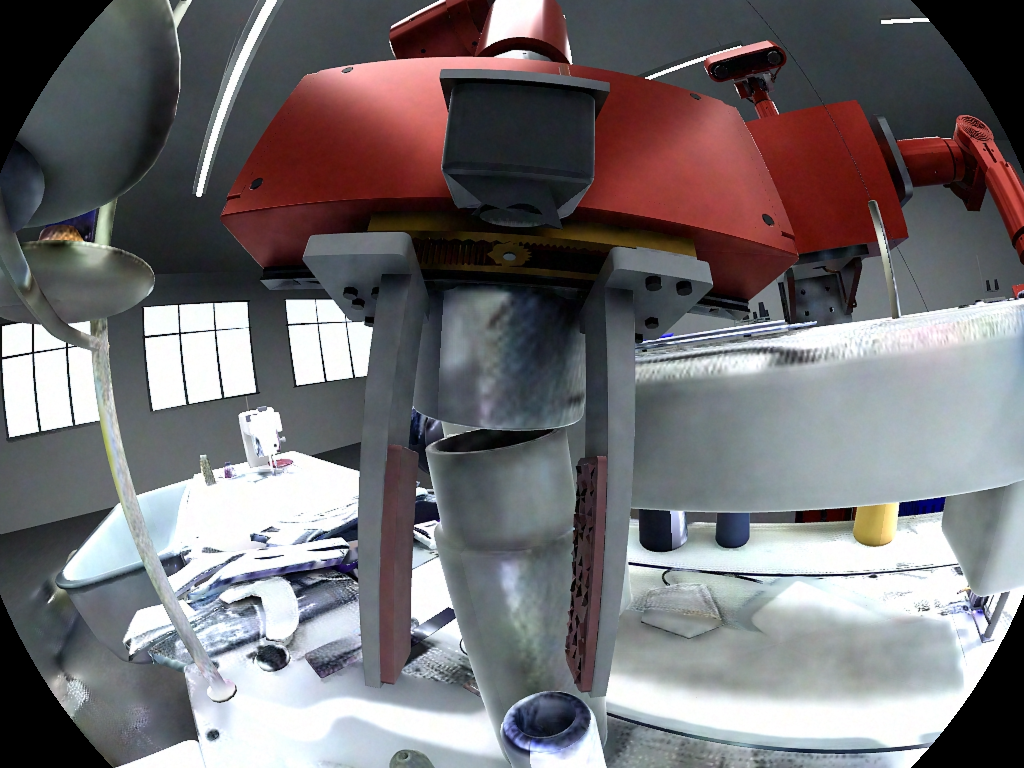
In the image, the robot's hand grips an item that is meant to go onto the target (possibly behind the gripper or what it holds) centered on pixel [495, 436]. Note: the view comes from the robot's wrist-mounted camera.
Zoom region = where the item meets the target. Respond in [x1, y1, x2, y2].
[320, 240, 600, 520]
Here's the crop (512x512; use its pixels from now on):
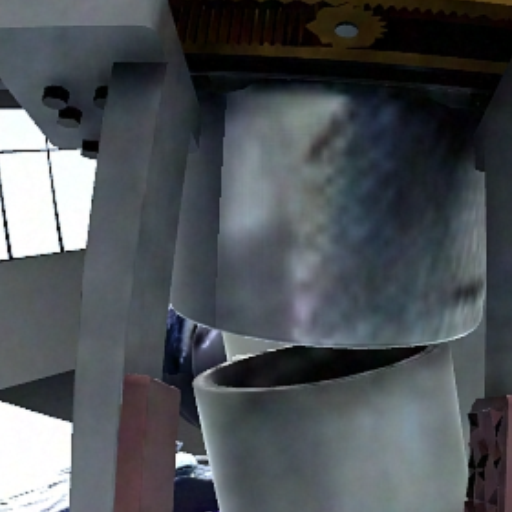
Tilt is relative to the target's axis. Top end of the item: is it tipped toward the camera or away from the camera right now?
toward
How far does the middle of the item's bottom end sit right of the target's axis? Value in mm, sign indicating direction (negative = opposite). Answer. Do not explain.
3
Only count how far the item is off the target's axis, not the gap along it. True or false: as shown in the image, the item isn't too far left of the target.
True
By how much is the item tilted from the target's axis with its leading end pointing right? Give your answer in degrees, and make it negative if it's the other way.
-12.8
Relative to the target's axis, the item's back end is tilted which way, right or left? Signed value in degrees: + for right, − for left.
12.8
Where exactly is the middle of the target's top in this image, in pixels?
[320, 358]
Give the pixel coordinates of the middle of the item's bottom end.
[324, 305]
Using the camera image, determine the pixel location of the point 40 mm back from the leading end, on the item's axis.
[337, 107]
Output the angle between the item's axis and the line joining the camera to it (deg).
77.8 degrees
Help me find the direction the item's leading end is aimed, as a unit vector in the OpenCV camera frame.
[-0.07, 0.99, 0.15]
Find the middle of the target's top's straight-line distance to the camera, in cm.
14.5 cm
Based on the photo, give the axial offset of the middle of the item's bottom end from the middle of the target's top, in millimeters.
11 mm
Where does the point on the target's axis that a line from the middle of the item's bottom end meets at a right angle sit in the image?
[311, 307]
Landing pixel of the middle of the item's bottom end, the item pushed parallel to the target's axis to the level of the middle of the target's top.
[333, 357]
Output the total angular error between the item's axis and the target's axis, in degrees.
14.6 degrees
